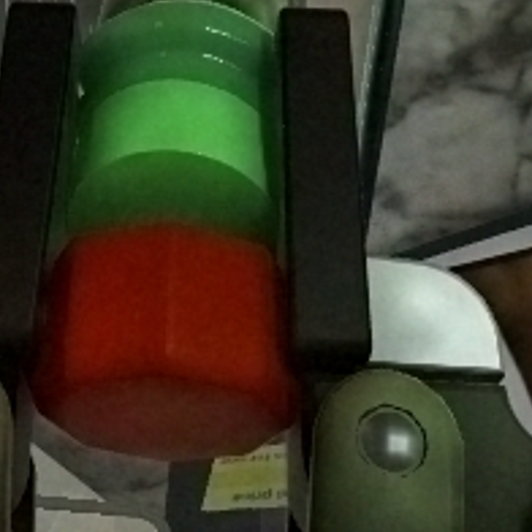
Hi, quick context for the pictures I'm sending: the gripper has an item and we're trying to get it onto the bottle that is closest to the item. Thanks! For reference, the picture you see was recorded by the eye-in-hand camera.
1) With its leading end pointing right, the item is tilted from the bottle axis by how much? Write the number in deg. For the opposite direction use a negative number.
-4

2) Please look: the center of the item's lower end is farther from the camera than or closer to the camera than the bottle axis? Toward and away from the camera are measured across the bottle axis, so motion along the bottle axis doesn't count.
farther

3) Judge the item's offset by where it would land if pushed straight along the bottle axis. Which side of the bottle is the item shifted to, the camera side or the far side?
The far side, 2.7 mm.

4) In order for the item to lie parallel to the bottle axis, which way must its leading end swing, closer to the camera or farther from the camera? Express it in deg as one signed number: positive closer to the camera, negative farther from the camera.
-17
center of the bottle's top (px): (172, 235)
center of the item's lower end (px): (168, 284)
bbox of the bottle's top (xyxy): [64, 149, 281, 311]
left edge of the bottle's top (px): (63, 221)
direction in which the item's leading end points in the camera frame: [0.06, -0.76, 0.65]
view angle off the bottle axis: 44 degrees
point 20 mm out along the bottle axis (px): (154, 402)
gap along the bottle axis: 4.0 mm
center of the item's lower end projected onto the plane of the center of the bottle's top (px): (171, 254)
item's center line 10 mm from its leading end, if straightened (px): (159, 366)
